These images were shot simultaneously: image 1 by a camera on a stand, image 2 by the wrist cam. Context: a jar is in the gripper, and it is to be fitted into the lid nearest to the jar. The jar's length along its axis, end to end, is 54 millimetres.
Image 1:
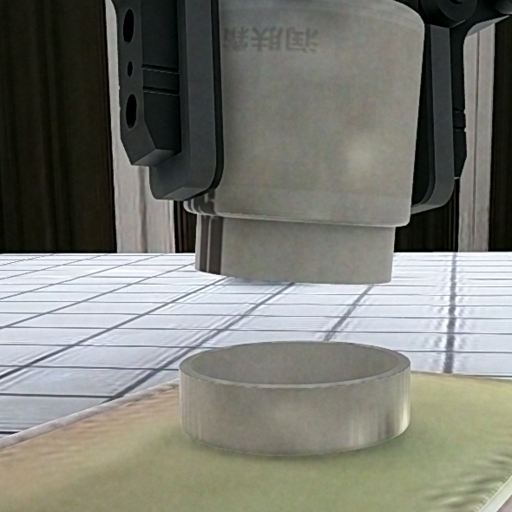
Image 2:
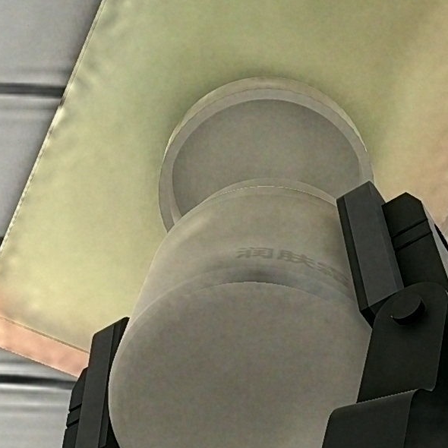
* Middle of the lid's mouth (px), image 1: (294, 361)
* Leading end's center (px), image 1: (293, 273)
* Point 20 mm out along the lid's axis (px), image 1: (293, 262)
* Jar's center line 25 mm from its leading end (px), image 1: (300, 154)
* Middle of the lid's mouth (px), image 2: (267, 195)
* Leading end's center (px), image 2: (272, 273)
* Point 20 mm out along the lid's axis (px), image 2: (268, 226)
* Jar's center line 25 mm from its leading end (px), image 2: (265, 330)
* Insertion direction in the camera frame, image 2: [-0.04, -0.36, 0.93]
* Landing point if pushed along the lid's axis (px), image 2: (270, 244)
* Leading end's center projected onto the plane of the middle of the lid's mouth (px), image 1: (294, 350)
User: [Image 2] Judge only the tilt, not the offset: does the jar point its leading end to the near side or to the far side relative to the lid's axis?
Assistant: Near side
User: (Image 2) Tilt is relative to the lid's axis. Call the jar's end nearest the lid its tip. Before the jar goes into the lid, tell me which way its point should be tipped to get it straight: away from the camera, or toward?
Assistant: Away
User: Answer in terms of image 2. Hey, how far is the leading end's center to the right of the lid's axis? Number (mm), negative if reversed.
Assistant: 0.2
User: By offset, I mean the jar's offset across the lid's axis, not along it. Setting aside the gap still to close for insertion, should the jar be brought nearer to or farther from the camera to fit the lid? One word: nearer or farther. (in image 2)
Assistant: nearer
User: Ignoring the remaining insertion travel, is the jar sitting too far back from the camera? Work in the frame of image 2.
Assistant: Yes.
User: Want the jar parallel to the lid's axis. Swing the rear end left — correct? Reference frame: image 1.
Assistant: Yes
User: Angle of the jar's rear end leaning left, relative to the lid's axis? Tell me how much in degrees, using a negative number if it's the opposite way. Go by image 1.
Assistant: -4
